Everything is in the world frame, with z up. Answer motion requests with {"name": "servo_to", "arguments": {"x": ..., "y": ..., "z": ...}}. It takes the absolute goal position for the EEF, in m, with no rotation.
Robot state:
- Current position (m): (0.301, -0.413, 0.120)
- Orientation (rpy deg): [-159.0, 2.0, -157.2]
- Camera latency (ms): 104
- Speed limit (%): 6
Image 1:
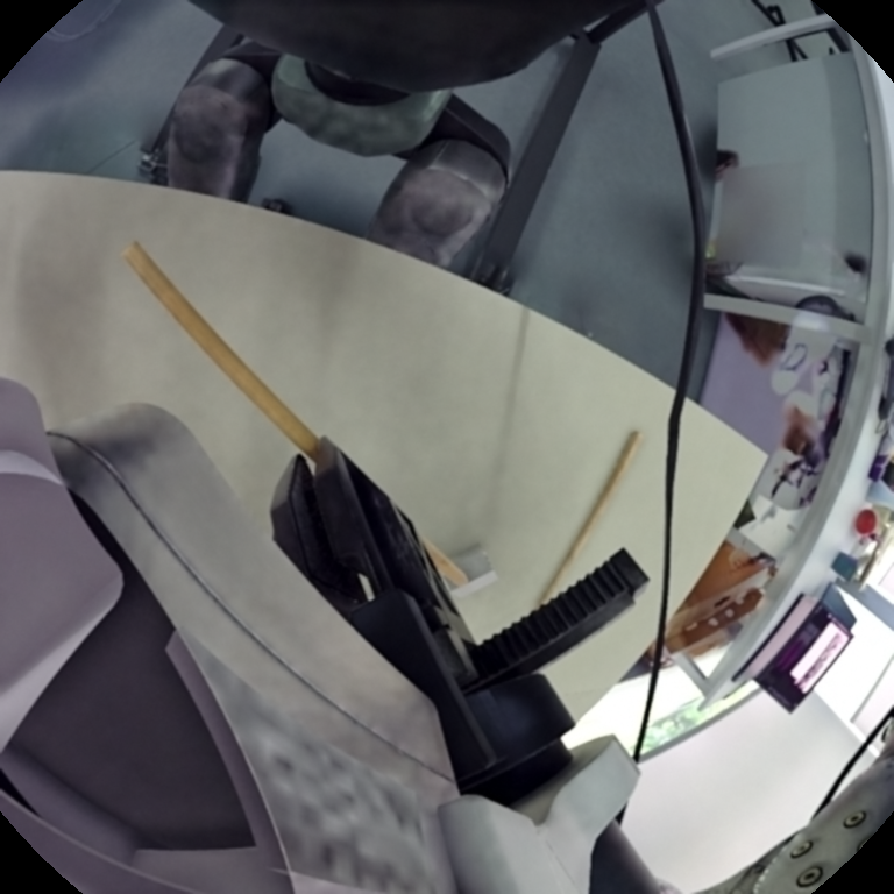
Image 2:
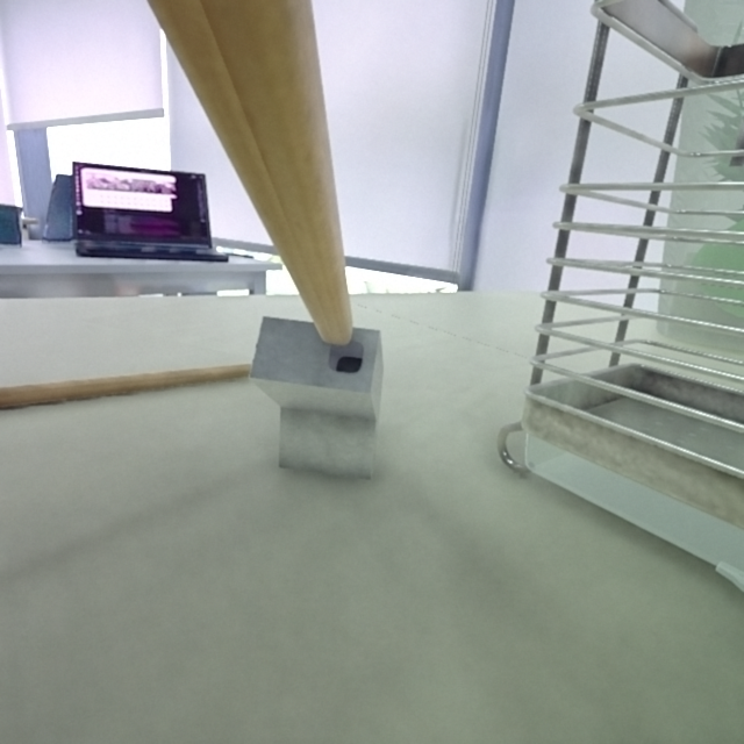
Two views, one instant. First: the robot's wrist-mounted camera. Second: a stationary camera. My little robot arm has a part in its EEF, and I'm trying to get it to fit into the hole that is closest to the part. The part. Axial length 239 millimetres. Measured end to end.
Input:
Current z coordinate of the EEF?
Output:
0.120 m
